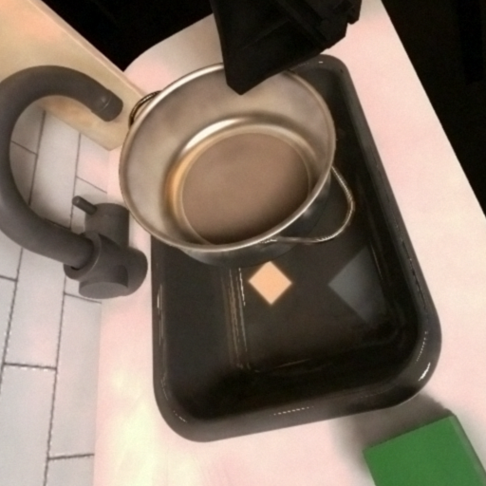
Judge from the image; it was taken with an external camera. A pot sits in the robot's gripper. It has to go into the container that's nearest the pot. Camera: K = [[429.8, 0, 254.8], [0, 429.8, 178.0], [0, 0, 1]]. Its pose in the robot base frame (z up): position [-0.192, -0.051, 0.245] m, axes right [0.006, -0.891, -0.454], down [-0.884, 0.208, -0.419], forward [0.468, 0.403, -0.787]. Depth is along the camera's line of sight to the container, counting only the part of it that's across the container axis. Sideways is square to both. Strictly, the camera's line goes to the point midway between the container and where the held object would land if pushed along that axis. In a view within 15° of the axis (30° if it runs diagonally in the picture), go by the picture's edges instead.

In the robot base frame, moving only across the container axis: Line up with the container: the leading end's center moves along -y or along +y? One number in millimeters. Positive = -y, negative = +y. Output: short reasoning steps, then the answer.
Move down in the image ≈ 11.2 mm, along [-0.72, 0.70, 0.00]
Move farther from the camera ≈ -10.1 mm, along [0.70, 0.72, 0.00]
y: 11.2 × 0.7 + -10.1 × 0.72 = 0.6 mm
Answer: -0.6
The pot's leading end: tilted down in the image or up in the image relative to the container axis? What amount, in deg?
down, 11°
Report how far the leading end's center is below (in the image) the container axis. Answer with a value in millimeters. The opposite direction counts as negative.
-11.2
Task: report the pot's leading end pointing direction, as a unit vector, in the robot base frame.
[-0.01, 0.26, -0.97]
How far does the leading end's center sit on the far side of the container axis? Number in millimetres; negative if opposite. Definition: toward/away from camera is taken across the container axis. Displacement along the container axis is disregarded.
+10.1
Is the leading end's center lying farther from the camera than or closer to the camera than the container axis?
farther
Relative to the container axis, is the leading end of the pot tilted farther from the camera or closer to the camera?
farther
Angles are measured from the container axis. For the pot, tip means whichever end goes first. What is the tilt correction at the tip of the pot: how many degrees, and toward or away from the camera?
10° toward the camera
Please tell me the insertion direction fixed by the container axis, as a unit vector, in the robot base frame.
[0.00, 0.00, -1.00]
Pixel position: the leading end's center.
[243, 187]
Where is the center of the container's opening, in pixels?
[257, 220]
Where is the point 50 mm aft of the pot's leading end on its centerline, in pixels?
[223, 146]
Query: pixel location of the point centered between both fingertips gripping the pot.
[235, 85]
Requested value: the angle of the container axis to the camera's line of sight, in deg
34°
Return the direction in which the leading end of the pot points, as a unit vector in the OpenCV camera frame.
[0.21, 0.47, 0.86]
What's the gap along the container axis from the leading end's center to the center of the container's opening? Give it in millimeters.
21.1 mm
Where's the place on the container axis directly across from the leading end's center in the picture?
[242, 208]
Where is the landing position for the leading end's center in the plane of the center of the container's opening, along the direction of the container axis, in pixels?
[258, 199]
